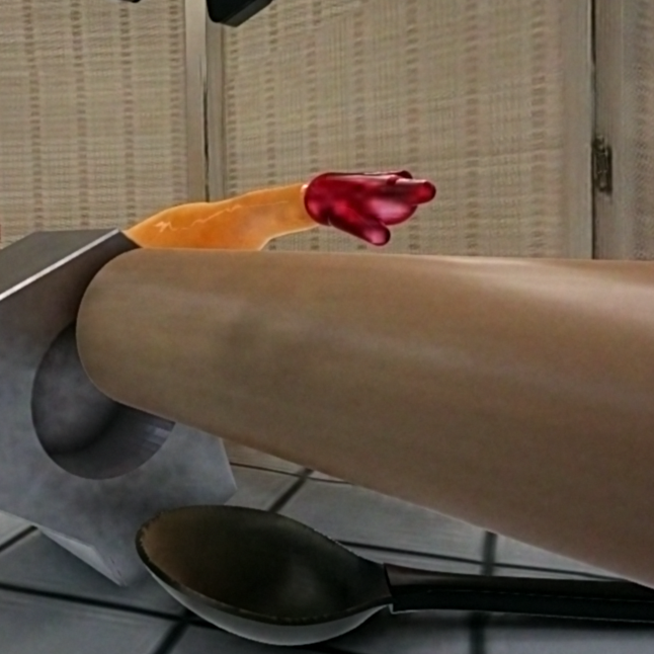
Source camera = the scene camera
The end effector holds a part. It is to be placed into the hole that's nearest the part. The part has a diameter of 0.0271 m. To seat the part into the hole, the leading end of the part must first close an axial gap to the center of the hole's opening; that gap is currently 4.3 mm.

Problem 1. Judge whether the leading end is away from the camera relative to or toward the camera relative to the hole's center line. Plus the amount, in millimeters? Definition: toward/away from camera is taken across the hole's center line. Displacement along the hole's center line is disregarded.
0 mm
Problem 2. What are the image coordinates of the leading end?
(144, 325)
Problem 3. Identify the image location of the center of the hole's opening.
(114, 391)
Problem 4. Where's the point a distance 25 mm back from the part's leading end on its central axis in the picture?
(239, 343)
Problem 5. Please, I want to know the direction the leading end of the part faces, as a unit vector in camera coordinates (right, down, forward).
[-0.66, -0.05, 0.75]
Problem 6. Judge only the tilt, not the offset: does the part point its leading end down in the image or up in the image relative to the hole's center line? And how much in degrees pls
1° up
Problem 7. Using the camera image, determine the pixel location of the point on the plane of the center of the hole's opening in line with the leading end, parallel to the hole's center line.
(131, 323)
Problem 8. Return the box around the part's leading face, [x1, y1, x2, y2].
[72, 247, 207, 404]
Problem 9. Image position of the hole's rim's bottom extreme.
(92, 479)
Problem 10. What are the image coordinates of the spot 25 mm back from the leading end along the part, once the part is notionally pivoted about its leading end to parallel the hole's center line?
(239, 340)
